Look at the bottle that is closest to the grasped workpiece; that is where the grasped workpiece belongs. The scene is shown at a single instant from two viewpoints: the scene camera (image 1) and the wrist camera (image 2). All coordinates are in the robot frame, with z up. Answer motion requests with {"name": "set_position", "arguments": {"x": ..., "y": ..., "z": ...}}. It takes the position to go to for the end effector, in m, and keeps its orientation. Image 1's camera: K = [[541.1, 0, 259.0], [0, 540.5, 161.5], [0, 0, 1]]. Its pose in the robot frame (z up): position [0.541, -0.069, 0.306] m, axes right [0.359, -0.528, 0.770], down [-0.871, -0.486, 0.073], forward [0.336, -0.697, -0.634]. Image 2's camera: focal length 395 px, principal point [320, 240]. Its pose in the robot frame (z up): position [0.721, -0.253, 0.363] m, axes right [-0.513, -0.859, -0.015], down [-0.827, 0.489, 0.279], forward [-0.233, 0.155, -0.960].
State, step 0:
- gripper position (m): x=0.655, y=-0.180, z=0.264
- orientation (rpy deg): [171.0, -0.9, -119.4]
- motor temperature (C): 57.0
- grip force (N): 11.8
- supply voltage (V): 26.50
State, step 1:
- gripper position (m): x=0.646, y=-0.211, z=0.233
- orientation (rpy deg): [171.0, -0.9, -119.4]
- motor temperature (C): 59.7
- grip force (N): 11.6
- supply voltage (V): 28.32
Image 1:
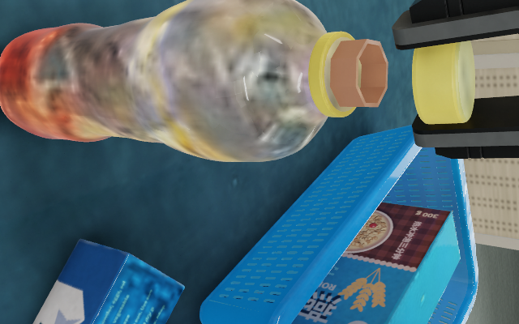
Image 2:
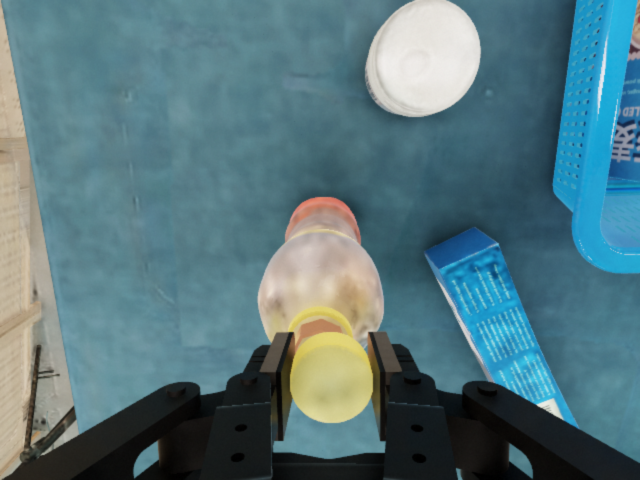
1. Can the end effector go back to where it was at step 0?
{"name": "set_position", "arguments": {"x": 0.655, "y": -0.180, "z": 0.264}}
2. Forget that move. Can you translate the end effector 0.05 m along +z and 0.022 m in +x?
{"name": "set_position", "arguments": {"x": 0.668, "y": -0.211, "z": 0.283}}
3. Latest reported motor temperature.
59.7 C
